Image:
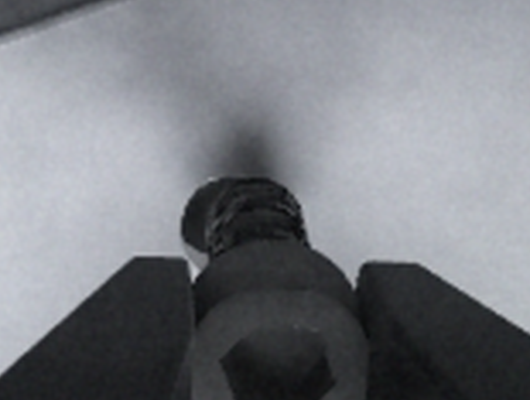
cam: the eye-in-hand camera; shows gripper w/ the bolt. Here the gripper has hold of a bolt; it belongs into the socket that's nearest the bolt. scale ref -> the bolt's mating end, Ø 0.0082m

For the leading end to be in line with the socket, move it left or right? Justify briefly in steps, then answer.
Leading end at x=253, y=221, socket at x=232, y=227
Gap along the axis ≈ 4.6 mm
Pushed straight in, it lands at x=247, y=214
Its miss has a component of 14.4 px right
Scale that way ≈ 11.41 px/mm
Offset = 14.4 / 11.41 = 1.3 mm
Answer: Left
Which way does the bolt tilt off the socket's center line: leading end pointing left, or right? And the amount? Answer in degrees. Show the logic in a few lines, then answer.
Leading end at x=253, y=221
20 mm back along its center line: x=270, y=320
If it were straight, that would be at x=287, y=258
The difference has a component of 16.4 px left
At about 13.98 px/mm, that's 16.4 / 13.98 = 1.2 mm
Its tail end leans asin(1.2 / 20) = 3° that way, so its leading end points right
Answer: Right, 3°
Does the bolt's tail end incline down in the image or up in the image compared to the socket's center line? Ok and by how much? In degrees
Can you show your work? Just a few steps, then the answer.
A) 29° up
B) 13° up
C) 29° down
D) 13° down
Leading end at x=253, y=221
20 mm back along its center line: x=270, y=320
If it were straight, that would be at x=287, y=258
The difference has a component of 63.1 px down in the image
At about 14.01 px/mm, that's 63.1 / 14.01 = 4.5 mm
Its tail end leans asin(4.5 / 20) = 13° that way, so its leading end points up in the image
Answer: D
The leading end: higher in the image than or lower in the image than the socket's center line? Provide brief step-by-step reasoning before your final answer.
Leading end at x=253, y=221, socket at x=232, y=227
Gap along the axis ≈ 4.6 mm
Pushed straight in, it lands at x=247, y=214
Its miss has a component of 13.0 px up in the image
Scale that way ≈ 11.43 px/mm
Offset = 13.0 / 11.43 = 1.1 mm
Answer: Higher
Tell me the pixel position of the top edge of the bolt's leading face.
x=254, y=174
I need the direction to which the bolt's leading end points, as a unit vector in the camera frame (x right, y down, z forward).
[0.03, -0.23, 0.97]
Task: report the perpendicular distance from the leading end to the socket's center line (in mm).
1.7 mm
